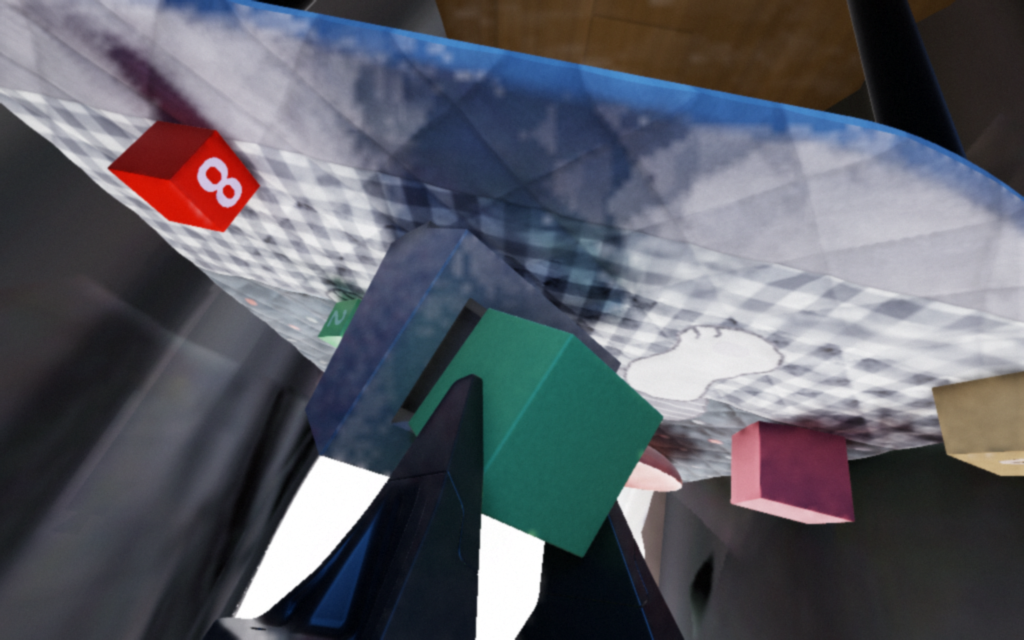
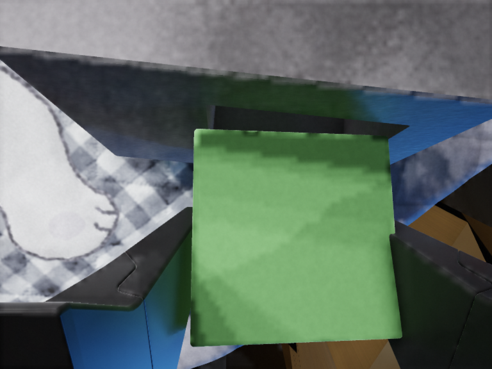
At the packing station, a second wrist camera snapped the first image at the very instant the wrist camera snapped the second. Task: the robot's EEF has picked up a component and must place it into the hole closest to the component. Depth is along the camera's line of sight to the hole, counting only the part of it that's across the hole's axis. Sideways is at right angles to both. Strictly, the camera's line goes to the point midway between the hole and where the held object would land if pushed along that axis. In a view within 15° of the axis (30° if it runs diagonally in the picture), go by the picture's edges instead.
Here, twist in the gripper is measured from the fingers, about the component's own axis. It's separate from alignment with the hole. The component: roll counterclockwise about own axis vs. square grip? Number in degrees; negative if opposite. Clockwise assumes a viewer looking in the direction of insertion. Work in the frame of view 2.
-5
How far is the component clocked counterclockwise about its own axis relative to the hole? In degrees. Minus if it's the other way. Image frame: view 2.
-3
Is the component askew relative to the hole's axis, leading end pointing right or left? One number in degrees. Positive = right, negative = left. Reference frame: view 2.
-5
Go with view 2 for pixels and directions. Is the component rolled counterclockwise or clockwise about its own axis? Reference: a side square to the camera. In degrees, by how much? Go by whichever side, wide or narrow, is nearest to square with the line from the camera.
Clockwise, 12°
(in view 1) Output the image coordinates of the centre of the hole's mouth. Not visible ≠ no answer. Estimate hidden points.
[482, 387]
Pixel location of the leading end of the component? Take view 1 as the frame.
[496, 395]
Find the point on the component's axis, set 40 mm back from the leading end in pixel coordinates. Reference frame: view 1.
[558, 439]
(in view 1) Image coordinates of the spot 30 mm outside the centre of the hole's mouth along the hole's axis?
[527, 418]
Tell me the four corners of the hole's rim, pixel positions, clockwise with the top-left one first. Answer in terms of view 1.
[469, 297], [554, 359], [493, 465], [390, 423]
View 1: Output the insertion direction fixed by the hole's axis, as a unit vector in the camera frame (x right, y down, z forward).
[-0.55, -0.20, 0.81]
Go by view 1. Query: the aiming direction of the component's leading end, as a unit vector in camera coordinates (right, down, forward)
[-0.49, -0.16, 0.86]
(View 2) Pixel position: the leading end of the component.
[274, 155]
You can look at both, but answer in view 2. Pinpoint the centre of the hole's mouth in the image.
[289, 143]
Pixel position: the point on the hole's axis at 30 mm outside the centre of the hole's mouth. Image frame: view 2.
[284, 238]
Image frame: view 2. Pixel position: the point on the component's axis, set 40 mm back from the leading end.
[276, 286]
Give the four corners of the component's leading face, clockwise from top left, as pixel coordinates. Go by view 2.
[194, 127], [389, 134], [323, 172], [195, 169]
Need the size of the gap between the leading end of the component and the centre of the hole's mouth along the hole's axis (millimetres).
4.4 mm
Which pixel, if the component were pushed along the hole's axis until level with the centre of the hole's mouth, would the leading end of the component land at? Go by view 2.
[275, 142]
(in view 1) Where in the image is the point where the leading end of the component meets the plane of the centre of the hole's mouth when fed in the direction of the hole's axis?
[491, 391]
